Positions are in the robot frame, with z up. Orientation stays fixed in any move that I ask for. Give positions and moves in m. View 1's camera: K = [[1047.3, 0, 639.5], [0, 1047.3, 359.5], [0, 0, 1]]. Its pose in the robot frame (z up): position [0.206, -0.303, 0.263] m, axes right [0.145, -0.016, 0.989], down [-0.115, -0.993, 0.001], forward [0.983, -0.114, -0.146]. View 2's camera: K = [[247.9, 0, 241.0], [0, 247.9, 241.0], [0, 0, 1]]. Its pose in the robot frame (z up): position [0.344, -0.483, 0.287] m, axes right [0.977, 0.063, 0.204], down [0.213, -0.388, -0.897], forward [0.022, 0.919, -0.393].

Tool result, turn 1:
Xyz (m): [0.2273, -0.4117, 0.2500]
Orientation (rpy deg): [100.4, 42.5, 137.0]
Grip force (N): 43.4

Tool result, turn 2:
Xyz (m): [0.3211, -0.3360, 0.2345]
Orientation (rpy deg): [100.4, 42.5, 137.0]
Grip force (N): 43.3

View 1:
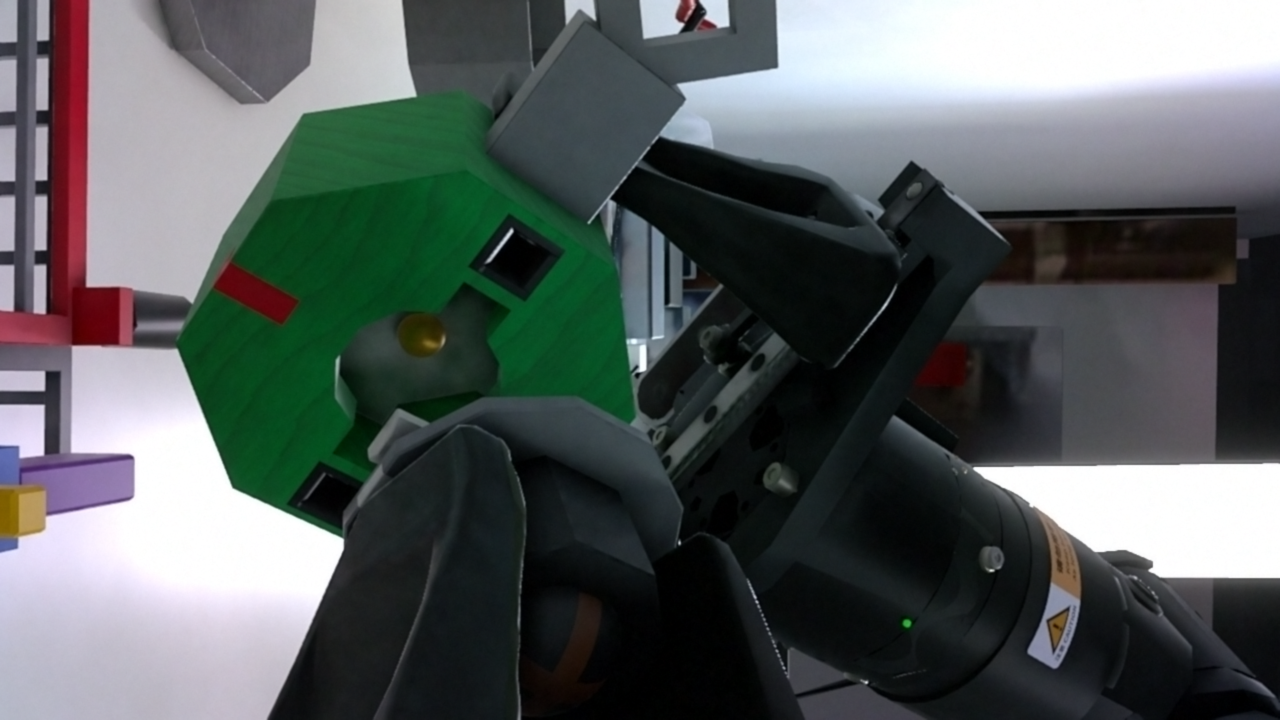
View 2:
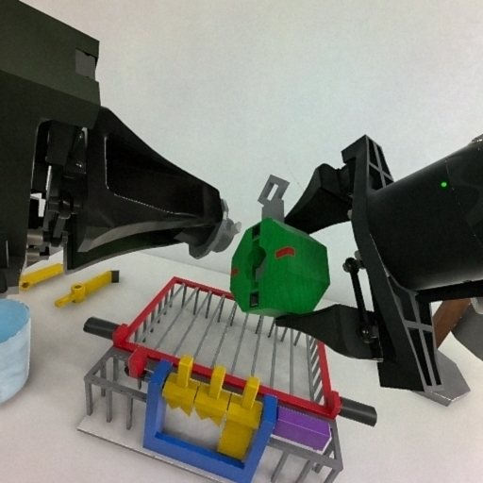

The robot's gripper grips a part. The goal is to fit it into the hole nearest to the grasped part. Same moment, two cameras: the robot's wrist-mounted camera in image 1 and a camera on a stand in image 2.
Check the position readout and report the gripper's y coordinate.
-0.3360 m

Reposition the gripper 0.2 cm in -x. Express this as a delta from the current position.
[-0.0020, 0.0000, 0.0000]
